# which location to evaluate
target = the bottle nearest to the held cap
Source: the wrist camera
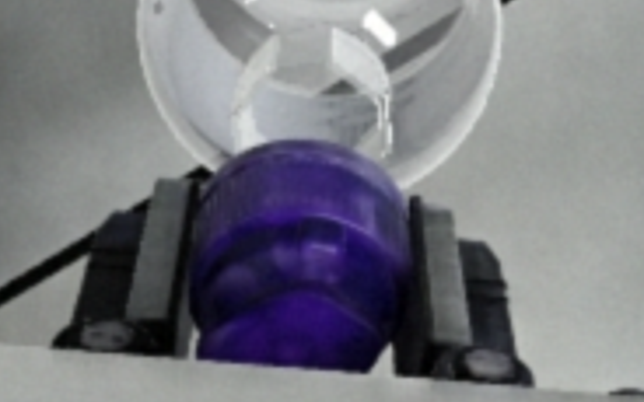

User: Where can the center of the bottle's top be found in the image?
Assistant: (309, 137)

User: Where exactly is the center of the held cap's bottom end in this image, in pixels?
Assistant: (302, 229)

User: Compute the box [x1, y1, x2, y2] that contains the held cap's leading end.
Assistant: [193, 136, 410, 313]

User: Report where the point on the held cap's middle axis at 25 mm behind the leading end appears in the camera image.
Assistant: (295, 343)

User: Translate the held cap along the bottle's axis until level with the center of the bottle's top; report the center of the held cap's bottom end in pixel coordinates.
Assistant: (308, 162)

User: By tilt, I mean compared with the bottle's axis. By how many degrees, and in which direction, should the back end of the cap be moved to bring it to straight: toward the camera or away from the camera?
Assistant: 12°, toward the camera

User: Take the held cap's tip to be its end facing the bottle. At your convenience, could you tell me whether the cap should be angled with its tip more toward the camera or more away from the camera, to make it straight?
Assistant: Away

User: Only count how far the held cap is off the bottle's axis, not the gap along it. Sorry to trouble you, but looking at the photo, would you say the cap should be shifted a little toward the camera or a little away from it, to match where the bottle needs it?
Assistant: toward

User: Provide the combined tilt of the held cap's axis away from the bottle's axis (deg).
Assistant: 12 deg
